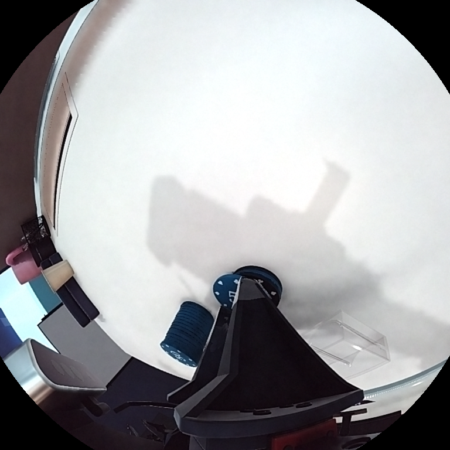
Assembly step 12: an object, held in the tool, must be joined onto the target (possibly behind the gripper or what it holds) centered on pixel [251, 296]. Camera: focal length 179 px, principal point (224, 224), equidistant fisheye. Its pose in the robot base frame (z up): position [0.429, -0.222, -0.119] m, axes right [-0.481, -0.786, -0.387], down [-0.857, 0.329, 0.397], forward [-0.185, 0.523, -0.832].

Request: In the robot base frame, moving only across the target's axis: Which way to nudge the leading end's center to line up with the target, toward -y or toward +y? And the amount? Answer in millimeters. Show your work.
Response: Move to the right ≈ 7.2 mm, along [-0.68, -0.73, 0.00]
Move away from the viewer ≈ 1.0 mm, along [-0.73, 0.68, 0.00]
y: 7.2 × -0.73 + 1.0 × 0.68 = -4.6 mm
Answer: -y, 4.6 mm
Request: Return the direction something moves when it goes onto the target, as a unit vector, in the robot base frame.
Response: [0.00, 0.00, -1.00]
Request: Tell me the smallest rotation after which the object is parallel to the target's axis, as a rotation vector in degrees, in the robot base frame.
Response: [4, 1, 0]
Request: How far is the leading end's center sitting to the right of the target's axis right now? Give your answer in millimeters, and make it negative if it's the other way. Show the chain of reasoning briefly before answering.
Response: Leading end at (240, 295), target at (251, 296)
Gap along the axis ≈ 3.9 mm
Pushed straight on, it lands at (242, 291)
Its miss has a component of 10.5 px to the left
Scale that way ≈ 1.45 px/mm
Offset = 10.5 / 1.45 = 7.2 mm
Answer: -7.2
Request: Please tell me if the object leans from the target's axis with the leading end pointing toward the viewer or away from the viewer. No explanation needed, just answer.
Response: toward
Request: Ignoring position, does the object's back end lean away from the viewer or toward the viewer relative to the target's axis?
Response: away
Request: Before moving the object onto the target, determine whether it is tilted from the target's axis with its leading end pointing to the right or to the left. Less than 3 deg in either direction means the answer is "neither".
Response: neither
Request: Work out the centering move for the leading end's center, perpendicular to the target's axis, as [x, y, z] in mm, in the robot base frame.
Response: [-5.7, -4.6, 0.0]
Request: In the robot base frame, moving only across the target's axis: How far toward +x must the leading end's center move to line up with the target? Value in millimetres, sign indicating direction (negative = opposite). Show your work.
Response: Move to the right ≈ 7.2 mm, along [-0.68, -0.73, 0.00]
Move away from the viewer ≈ 1.0 mm, along [-0.73, 0.68, 0.00]
x: 7.2 × -0.68 + 1.0 × -0.73 = -5.6 mm
Answer: -5.6
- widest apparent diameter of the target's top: 55 px
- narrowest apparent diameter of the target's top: 37 px
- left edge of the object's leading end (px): (215, 283)
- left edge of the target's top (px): (225, 285)
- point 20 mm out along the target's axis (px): (242, 318)
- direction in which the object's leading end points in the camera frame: [0.43, -0.44, 0.79]
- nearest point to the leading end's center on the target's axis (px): (250, 300)
